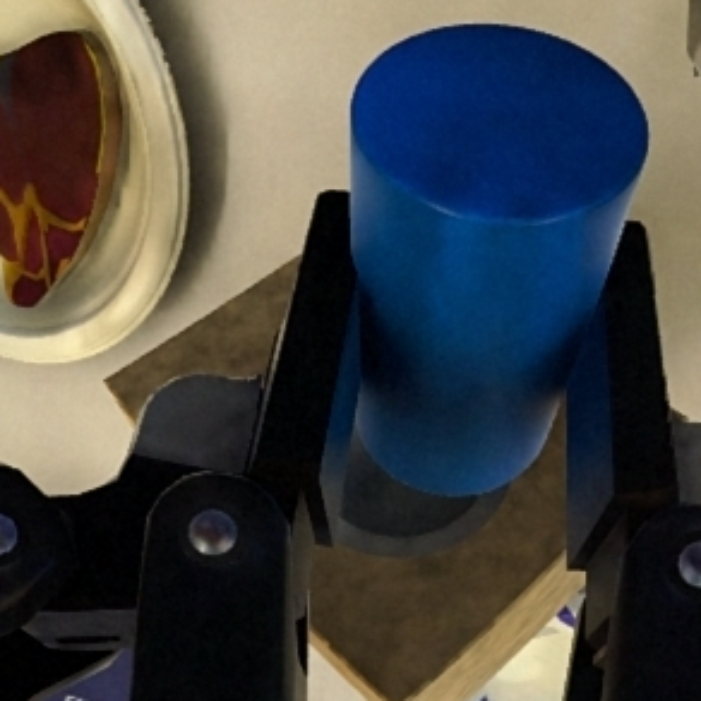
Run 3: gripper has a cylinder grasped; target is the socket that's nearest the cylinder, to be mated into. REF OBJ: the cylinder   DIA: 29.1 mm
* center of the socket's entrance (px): [400, 457]
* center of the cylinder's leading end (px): [452, 410]
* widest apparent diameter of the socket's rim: 179 px
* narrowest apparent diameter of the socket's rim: 152 px
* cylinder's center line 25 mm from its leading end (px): [467, 317]
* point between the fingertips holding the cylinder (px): [476, 251]
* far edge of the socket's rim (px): [393, 384]
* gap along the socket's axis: 24.5 mm
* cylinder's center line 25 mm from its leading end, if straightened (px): [446, 311]
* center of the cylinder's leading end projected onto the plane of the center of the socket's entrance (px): [456, 478]
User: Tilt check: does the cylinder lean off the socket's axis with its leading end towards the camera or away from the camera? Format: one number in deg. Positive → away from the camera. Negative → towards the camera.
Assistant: 2
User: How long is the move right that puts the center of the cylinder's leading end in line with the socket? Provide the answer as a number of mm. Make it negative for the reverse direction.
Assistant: -9.1
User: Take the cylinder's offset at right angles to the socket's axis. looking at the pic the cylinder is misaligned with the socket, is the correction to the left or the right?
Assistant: to the left
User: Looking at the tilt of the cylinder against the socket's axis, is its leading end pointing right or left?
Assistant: left
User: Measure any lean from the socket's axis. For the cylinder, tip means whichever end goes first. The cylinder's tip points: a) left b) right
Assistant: a
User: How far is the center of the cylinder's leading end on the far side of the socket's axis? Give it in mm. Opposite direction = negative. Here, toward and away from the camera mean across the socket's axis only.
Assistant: -5.4
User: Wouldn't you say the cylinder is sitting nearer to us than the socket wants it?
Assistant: Yes
